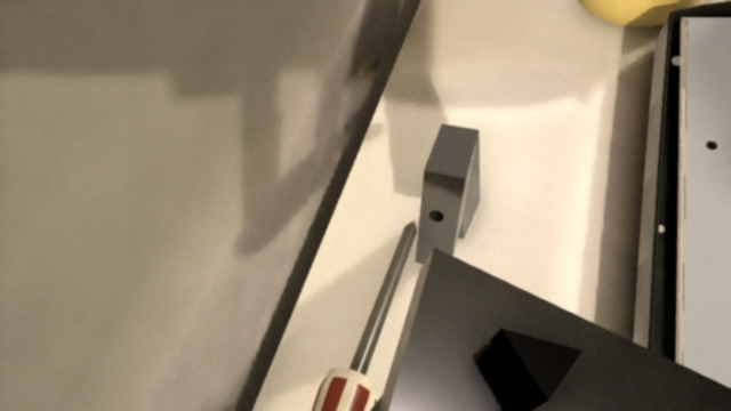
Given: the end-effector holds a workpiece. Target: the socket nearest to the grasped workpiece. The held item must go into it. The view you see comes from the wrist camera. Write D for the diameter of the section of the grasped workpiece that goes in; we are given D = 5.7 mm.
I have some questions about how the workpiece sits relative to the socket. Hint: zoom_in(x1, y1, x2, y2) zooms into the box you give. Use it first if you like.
zoom_in(350, 150, 470, 270)
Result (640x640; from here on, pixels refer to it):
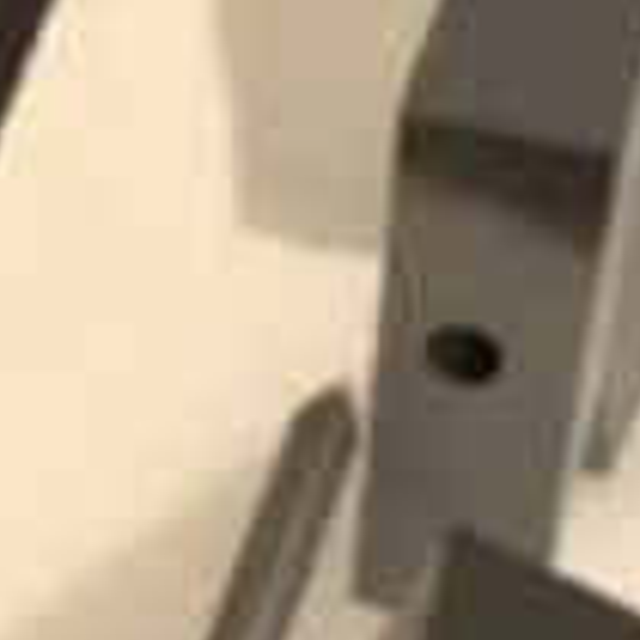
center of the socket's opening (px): (463,355)
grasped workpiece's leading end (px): (346,373)
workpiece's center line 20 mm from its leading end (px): (280,544)
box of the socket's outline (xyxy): [424, 325, 502, 384]
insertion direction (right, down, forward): [0.31, -0.64, 0.70]
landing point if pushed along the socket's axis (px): (352,357)
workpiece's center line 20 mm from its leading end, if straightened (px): (282,549)

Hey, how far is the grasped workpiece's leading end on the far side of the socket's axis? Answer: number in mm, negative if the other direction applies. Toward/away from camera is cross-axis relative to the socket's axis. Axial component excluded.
4.1

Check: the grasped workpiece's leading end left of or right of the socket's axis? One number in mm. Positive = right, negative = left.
-8.3
